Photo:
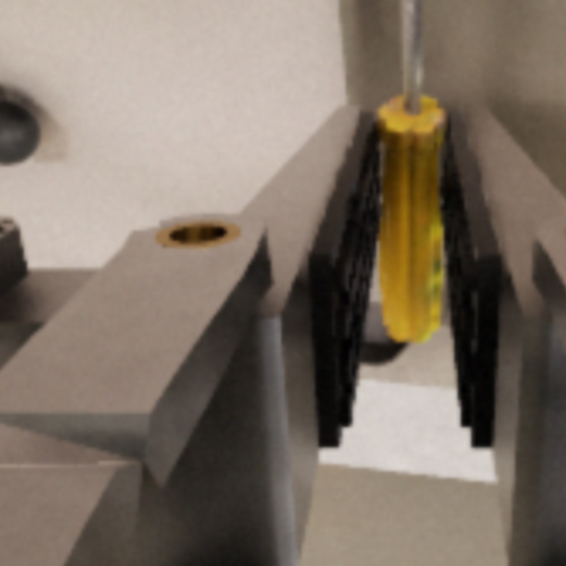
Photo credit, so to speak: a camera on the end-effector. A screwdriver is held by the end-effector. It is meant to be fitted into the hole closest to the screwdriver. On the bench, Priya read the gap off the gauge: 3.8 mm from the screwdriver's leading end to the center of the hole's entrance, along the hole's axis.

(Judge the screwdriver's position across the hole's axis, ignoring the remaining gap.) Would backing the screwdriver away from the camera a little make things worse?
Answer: No

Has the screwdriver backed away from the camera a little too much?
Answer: No

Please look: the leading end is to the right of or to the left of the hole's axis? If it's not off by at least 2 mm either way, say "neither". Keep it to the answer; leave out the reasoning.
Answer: Right

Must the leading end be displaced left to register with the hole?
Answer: Yes

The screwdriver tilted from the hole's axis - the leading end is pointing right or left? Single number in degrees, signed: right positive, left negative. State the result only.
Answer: 0

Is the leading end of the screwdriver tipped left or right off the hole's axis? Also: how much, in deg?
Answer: 0 degrees

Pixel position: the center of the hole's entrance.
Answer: (370, 331)

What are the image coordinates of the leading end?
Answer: (412, 326)

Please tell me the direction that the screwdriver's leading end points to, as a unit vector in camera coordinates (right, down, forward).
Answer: [0.01, 0.66, 0.75]

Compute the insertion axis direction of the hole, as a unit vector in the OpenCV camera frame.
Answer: [0.01, 0.68, 0.74]

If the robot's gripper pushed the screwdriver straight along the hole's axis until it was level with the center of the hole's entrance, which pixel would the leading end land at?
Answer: (412, 336)

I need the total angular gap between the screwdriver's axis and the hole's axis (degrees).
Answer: 1
